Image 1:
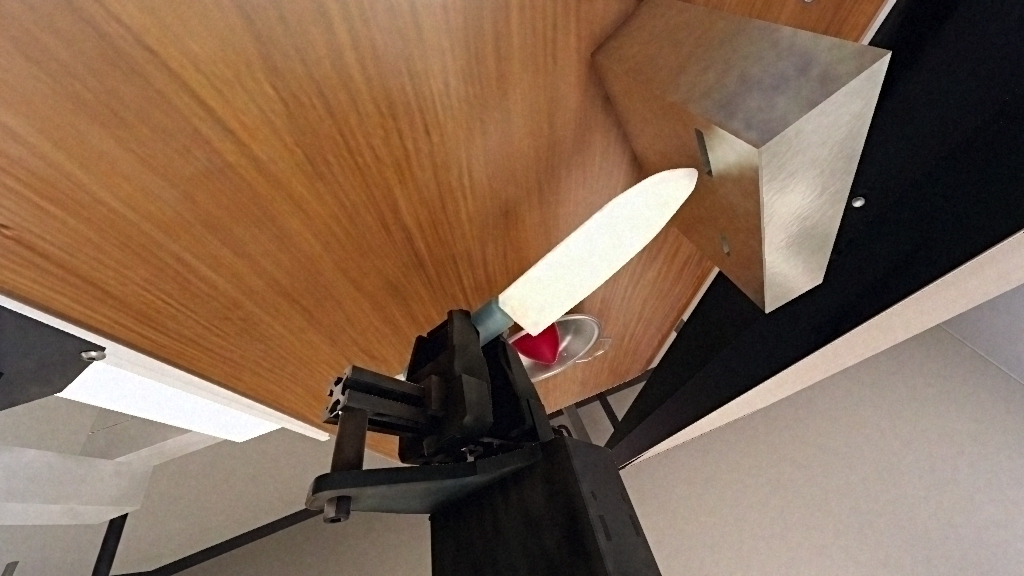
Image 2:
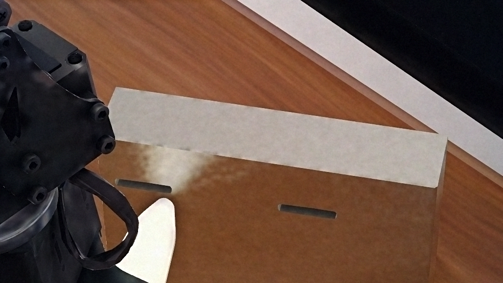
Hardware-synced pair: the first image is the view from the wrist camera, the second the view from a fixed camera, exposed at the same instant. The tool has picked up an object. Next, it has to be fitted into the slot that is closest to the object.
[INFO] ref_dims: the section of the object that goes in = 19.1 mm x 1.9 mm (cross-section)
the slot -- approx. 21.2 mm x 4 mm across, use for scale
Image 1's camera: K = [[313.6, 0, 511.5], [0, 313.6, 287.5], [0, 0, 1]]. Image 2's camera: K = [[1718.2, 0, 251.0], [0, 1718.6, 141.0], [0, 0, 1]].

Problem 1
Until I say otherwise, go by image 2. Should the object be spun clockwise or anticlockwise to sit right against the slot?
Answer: clockwise
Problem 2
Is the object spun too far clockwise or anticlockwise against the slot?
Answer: anticlockwise
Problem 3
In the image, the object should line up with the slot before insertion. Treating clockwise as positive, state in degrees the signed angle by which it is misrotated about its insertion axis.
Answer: -21°
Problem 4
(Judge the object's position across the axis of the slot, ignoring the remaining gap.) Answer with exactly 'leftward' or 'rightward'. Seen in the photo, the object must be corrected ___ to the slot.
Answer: leftward
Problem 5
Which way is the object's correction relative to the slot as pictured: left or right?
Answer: Left
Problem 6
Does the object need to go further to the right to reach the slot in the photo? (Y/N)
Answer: N
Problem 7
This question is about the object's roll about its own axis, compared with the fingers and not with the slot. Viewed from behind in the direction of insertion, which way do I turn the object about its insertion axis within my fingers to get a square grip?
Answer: Clockwise
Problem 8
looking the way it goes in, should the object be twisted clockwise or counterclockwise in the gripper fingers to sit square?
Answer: clockwise
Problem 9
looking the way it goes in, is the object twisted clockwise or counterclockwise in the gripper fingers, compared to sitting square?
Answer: counterclockwise
